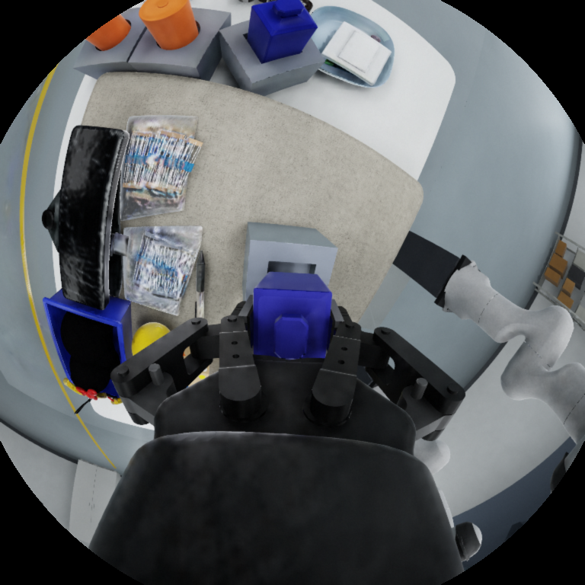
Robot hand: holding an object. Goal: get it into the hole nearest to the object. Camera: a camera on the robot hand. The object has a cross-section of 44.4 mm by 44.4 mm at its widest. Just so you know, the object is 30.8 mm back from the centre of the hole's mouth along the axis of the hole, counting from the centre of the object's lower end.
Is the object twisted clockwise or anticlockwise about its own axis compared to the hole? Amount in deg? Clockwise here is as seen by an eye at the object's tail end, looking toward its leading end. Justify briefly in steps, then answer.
Across its leading end, its midline runs from [267, 295] to [316, 298]
Matched to the hole, that would run from [267, 293] to [316, 300]
So it's rolled about 4° anticlockwise
So: 4 degrees anticlockwise
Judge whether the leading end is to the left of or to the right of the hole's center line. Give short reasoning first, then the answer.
Leading end at [291, 297], hole at [289, 284]
Gap along the axis ≈ 30.8 mm
Pushed straight in, it lands at [285, 281]
Its miss has a component of 2.3 px to the left
Scale that way ≈ 0.97 px/mm
Offset = 2.3 / 0.97 = 2.4 mm
So: Left
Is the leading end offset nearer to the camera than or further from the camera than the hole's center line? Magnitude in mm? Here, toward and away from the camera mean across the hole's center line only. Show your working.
Leading end at [291, 297], hole at [289, 284]
Gap along the axis ≈ 30.8 mm
Pushed straight in, it lands at [285, 281]
Its miss has a component of 4.4 px nearer to the camera
Scale that way ≈ 0.84 px/mm
Offset = 4.4 / 0.84 = 5.2 mm
So: 5.2 mm nearer
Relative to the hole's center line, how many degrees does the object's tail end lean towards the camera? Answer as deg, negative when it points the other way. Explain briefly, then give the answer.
Leading end at [291, 297]
50 mm back along its center line: [291, 313]
If it were straight, that would be at [306, 332]
The difference has a component of 20.1 px nearer to the camera
At about 1.05 px/mm, that's 20.1 / 1.05 = 19.1 mm
Its tail end leans asin(19.1 / 50) = 22° that way, so its leading end points further from the camera
So: 22
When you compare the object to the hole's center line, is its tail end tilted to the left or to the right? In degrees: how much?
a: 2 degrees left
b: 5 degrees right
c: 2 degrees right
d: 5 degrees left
d
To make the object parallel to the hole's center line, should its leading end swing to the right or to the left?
Left
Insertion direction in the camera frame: [-0.22, -0.51, 0.83]
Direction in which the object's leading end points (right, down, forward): [0.01, -0.21, 0.98]
